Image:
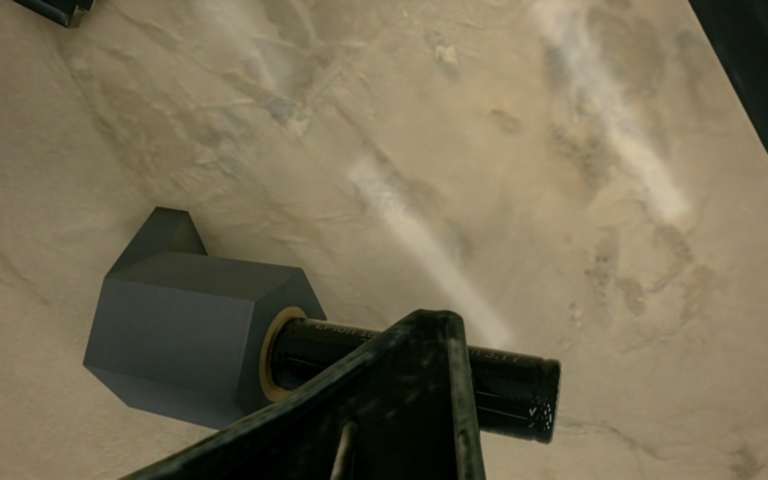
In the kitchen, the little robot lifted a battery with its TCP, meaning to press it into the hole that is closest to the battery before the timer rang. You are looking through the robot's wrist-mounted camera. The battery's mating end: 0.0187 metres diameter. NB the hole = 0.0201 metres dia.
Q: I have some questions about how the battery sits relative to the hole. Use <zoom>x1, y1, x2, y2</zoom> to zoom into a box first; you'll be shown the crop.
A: <zoom>200, 110, 570, 480</zoom>
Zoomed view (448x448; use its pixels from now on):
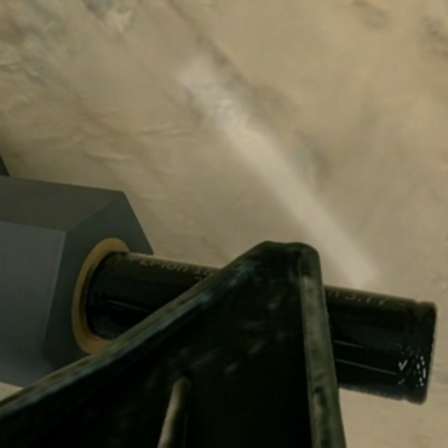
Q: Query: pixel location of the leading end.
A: (102, 292)
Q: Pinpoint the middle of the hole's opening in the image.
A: (105, 295)
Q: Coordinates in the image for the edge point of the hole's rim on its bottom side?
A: (94, 342)
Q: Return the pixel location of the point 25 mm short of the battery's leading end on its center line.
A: (214, 314)
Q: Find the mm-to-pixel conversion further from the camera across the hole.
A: 2.3
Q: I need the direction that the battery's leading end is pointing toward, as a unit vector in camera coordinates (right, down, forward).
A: [-0.94, -0.11, 0.33]
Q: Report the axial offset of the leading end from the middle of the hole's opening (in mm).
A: 3
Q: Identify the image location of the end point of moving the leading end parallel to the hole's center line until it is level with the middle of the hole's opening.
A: (91, 290)
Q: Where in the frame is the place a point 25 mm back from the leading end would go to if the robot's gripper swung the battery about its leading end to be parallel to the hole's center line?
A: (212, 313)
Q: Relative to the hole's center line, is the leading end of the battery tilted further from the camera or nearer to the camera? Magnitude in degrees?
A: 3.0 degrees nearer
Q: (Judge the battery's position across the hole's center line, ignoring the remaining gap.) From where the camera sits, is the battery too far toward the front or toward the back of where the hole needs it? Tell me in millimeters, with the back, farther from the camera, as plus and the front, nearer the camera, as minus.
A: -6 mm
